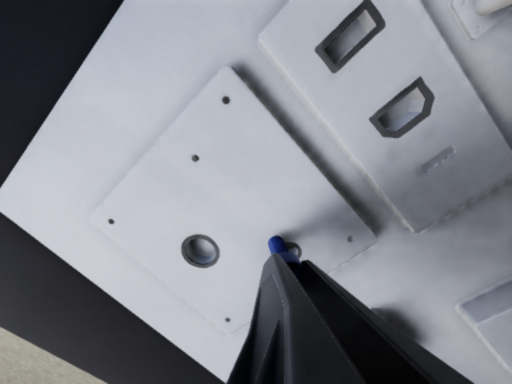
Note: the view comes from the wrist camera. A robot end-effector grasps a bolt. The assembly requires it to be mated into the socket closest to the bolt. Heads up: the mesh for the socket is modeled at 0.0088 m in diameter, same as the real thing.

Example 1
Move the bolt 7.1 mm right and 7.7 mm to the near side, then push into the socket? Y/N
No. That move goes the wrong way. Tilt the bolt's back end 12 degrees left and 4 degrees to the far side, pivoting on its leading end. Move the bolt 7.1 mm right and 7.7 mm to the far side. Then guide it straight in.

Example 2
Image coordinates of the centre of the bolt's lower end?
(275, 242)

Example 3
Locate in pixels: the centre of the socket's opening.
(289, 252)

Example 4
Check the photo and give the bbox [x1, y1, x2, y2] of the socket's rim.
[281, 245, 298, 259]

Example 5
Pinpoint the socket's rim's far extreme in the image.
(290, 259)

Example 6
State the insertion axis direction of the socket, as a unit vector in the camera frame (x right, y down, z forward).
[0.08, -0.35, 0.93]

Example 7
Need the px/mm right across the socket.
1.9

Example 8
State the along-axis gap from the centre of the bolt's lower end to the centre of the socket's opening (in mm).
1.7

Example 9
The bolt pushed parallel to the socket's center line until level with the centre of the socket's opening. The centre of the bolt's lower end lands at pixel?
(275, 240)

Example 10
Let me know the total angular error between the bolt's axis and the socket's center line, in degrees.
12
